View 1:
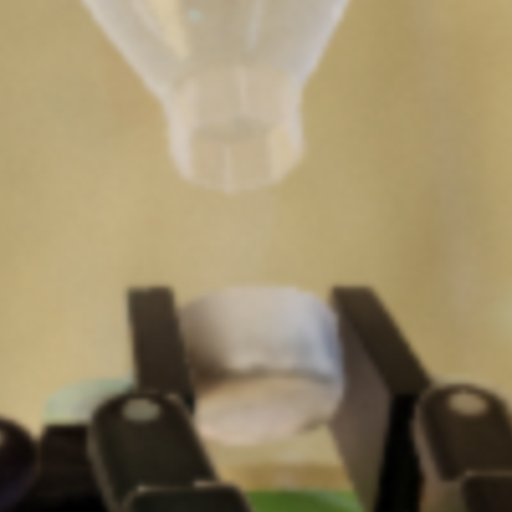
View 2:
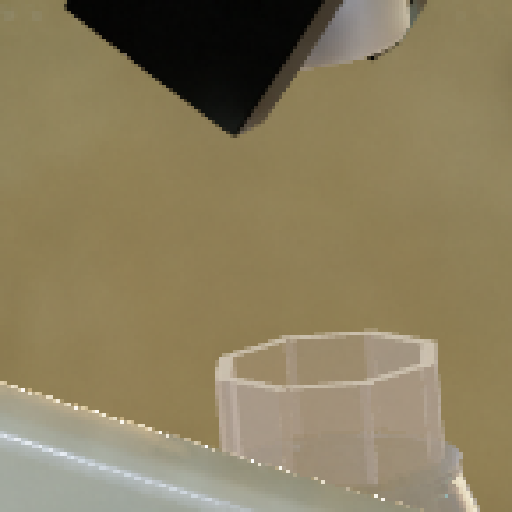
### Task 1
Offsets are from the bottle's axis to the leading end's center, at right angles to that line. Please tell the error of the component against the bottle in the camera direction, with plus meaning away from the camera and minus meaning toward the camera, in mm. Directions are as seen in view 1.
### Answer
+4 mm
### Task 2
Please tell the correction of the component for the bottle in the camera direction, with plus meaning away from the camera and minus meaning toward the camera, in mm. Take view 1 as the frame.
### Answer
-4 mm
